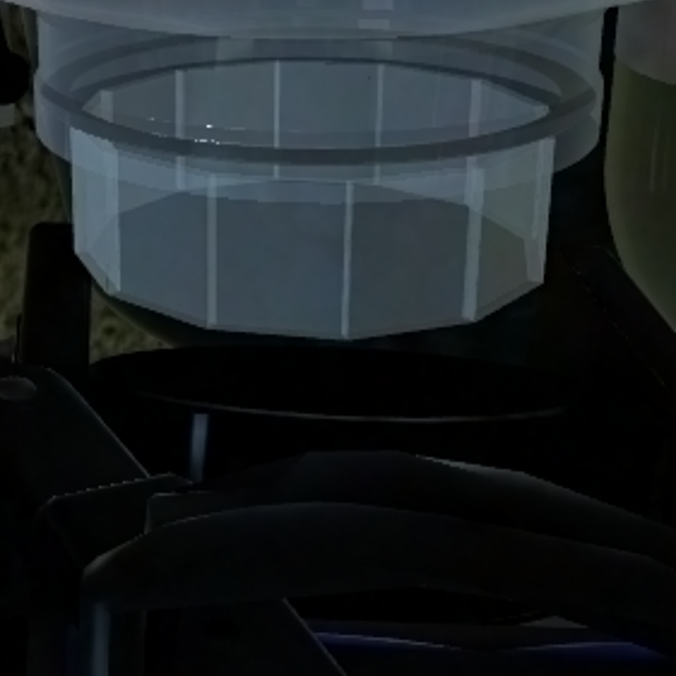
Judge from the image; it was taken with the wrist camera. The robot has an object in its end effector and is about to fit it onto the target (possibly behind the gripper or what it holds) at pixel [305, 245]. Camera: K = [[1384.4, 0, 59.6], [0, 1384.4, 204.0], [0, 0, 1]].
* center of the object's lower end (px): (333, 376)
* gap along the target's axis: 15 mm
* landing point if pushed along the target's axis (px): (338, 247)
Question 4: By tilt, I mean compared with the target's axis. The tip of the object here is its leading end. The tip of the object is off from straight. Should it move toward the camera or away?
toward
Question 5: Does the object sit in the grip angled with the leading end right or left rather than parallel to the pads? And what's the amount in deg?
0 degrees
